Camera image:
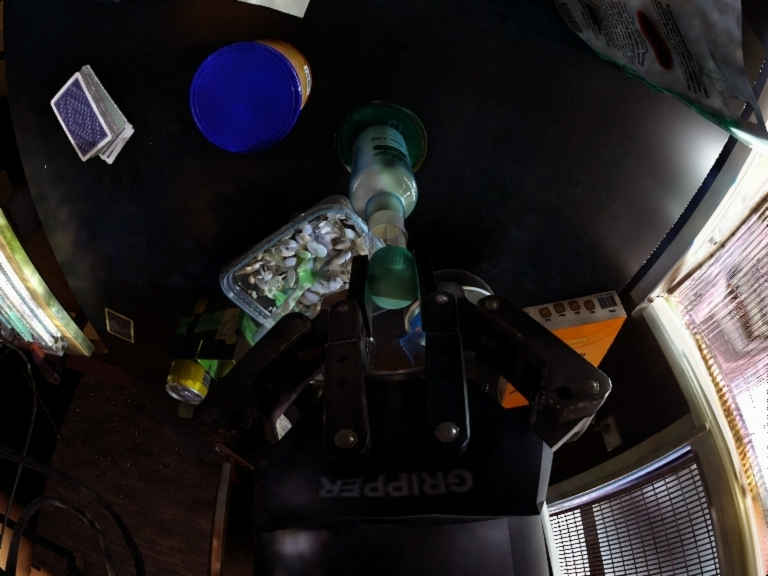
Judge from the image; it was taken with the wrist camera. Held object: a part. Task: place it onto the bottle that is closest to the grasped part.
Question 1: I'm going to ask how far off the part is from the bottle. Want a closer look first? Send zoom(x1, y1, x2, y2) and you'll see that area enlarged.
zoom(340, 210, 450, 320)
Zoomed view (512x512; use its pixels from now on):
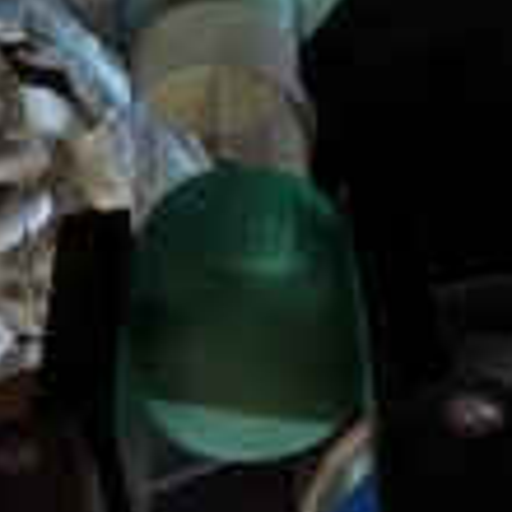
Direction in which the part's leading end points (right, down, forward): [0.00, -0.58, 0.81]
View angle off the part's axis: 32°
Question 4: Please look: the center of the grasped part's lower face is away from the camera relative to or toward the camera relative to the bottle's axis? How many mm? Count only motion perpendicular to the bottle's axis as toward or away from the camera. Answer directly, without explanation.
0.2 mm away
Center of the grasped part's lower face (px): [242, 261]
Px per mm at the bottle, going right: 8.6
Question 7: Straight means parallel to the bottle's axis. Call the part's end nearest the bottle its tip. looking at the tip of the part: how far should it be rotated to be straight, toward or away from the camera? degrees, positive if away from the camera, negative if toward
-11°
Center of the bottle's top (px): [223, 218]
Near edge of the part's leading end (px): [235, 163]
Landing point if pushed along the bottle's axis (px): [238, 219]
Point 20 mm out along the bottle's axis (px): [232, 341]
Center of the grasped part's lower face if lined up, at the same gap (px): [226, 261]
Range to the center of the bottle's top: 17.8 cm
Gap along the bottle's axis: 7.4 mm
